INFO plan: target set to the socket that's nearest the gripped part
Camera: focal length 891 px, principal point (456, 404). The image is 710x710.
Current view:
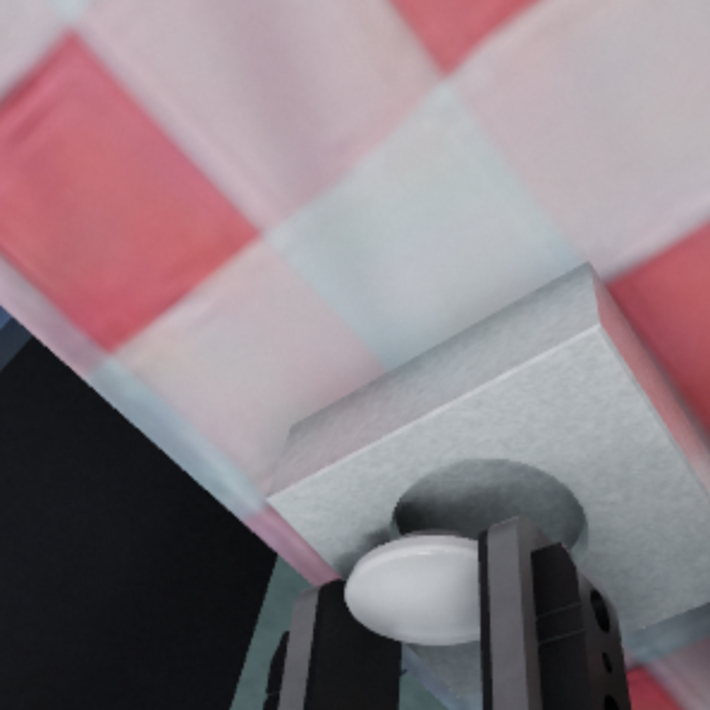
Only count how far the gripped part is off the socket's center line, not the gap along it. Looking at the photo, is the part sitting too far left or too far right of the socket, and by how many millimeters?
Too far left, 8.5 mm

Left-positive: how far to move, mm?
-8.5 mm

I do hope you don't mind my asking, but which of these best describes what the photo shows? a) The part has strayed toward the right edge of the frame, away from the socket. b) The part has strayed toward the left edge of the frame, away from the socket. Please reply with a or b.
b

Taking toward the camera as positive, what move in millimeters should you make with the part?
4.0 mm

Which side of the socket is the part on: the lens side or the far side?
the far side

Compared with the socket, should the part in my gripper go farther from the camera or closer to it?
It should go closer to the camera.

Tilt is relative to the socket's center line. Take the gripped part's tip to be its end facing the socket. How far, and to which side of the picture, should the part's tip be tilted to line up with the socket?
3° to the right

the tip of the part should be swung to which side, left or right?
right

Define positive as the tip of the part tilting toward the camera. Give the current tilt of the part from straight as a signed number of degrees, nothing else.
13

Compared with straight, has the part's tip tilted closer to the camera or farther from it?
Closer to the camera.
